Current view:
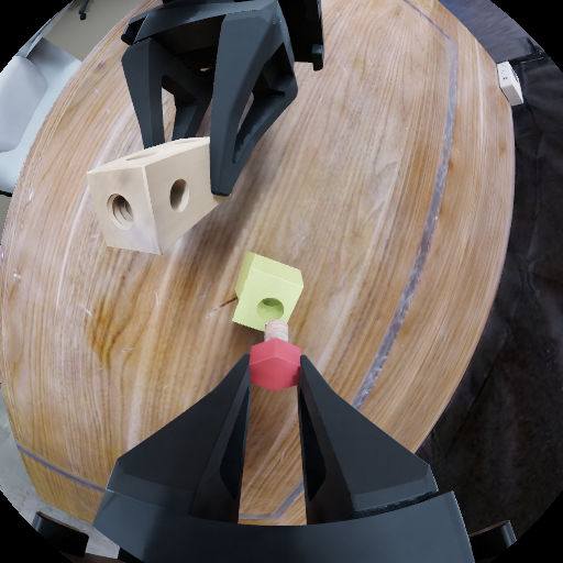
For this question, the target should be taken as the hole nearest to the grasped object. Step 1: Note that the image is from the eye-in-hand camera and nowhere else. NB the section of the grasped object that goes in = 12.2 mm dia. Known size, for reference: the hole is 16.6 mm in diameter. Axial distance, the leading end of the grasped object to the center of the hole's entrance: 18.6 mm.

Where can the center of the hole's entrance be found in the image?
(270, 309)

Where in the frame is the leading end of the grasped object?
(276, 326)

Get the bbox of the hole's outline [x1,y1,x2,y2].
[256, 297, 284, 321]

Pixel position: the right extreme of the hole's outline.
(284, 310)

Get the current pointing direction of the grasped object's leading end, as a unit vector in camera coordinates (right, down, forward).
[0.00, -0.51, 0.86]

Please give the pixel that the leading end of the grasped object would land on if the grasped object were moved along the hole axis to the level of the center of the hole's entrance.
(277, 309)

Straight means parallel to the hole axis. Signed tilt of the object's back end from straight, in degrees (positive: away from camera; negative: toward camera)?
+8°

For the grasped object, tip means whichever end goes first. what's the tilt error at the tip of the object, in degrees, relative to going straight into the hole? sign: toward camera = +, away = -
+8°

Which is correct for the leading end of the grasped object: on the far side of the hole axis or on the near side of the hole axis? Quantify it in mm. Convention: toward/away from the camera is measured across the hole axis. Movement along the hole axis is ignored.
Near side, 0.4 mm
